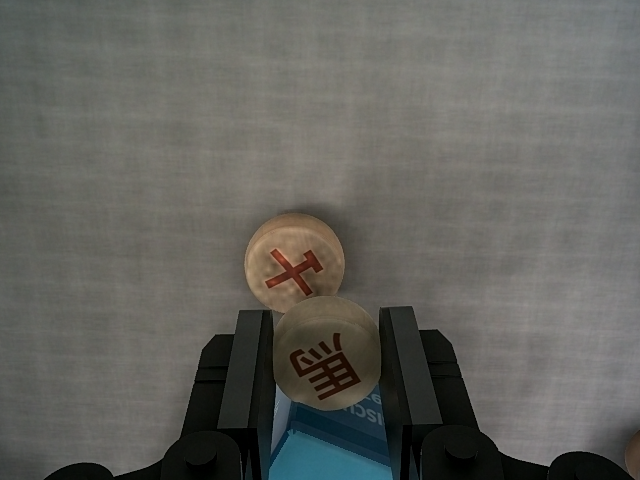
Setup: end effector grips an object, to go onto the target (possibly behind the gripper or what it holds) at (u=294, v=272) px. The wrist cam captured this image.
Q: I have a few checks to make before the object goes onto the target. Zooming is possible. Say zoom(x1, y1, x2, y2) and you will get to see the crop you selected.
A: zoom(220, 180, 480, 440)
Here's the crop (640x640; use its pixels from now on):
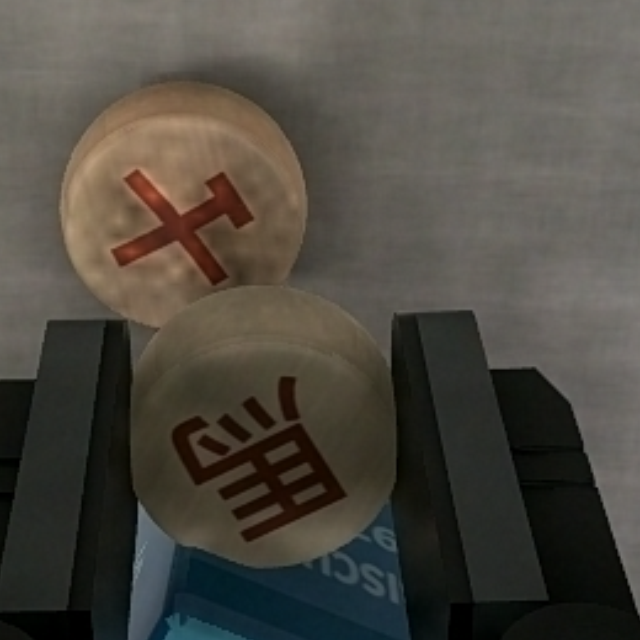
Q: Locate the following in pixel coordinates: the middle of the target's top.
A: (182, 228)
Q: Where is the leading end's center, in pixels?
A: (261, 395)
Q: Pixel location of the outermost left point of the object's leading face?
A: (130, 394)
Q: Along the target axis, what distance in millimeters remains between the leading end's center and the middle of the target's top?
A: 15.8 mm
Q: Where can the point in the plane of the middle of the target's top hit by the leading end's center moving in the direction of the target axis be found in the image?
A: (259, 314)
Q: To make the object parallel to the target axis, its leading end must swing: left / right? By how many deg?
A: 0°
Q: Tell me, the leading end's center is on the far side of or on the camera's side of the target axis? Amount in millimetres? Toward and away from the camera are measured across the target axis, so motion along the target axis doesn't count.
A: Far side, 9.6 mm
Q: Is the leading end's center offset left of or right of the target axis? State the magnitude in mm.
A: Right, 8.0 mm
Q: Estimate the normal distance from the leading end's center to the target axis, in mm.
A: 12.5 mm
